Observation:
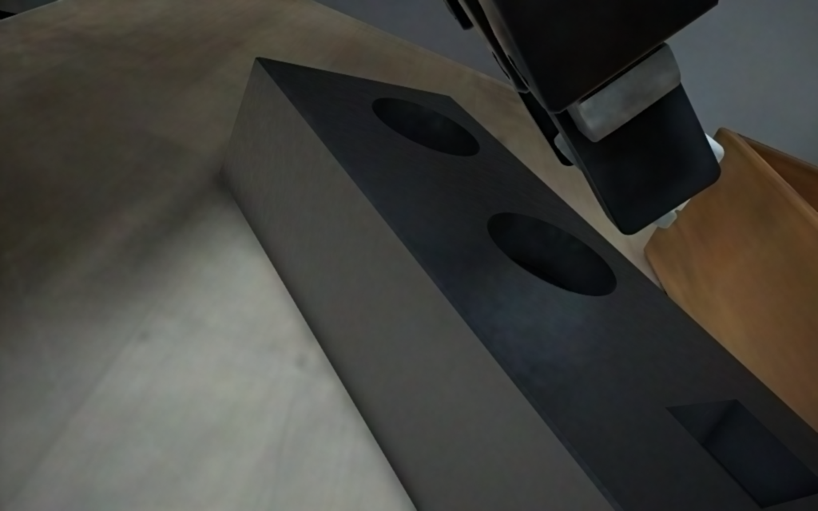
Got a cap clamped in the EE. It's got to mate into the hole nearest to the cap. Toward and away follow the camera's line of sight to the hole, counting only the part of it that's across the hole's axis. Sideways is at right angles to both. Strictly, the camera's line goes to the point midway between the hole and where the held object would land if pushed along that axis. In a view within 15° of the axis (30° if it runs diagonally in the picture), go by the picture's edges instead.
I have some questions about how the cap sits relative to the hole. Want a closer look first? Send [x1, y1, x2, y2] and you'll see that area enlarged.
[400, 80, 680, 360]
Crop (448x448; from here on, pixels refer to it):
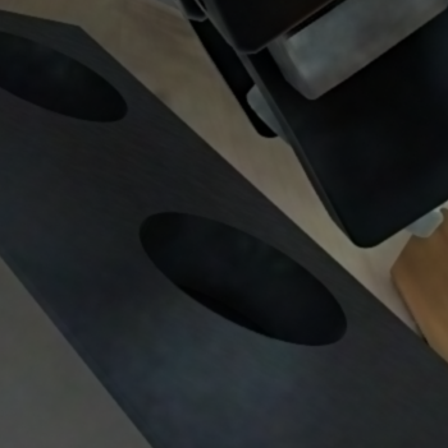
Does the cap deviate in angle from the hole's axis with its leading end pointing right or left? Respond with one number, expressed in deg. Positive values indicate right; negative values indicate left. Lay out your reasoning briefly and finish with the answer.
Leading end at (336, 165)
10 mm back along its center line: (386, 105)
If it were straight, that would be at (374, 99)
The difference has a component of 13.7 px right
At about 7.87 px/mm, that's 13.7 / 7.87 = 1.7 mm
Its top leans asin(1.7 / 10) = 10° that way, so its leading end points left
Final answer: -10
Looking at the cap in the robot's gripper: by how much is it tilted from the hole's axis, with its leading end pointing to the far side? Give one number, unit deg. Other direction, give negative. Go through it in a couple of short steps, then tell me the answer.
If it were straight, the cap would be seen about 74° from end-on
It's seen about 83° from end-on
Its top leans 83 - 74 = 9° to the far side, so its leading end points to the near side
Final answer: -9
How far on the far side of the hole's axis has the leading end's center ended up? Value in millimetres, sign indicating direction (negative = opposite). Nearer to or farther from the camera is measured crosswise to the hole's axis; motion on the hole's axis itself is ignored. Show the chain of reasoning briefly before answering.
Leading end at (336, 165), hole at (243, 275)
Gap along the axis ≈ 18.6 mm
Pushed straight in, it lands at (270, 279)
Its miss has a component of 9.6 px to the far side
Scale that way ≈ 2.71 px/mm
Offset = 9.6 / 2.71 = 3.5 mm
Final answer: 3.5
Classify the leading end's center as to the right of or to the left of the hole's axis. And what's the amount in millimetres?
3.5 mm right
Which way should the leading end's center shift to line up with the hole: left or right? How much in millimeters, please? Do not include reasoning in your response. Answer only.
3.5 mm left
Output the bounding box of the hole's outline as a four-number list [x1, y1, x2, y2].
[139, 212, 347, 345]
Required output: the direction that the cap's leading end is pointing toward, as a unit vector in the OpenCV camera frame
[-0.57, 0.75, 0.33]
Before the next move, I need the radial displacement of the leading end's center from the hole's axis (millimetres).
5.0
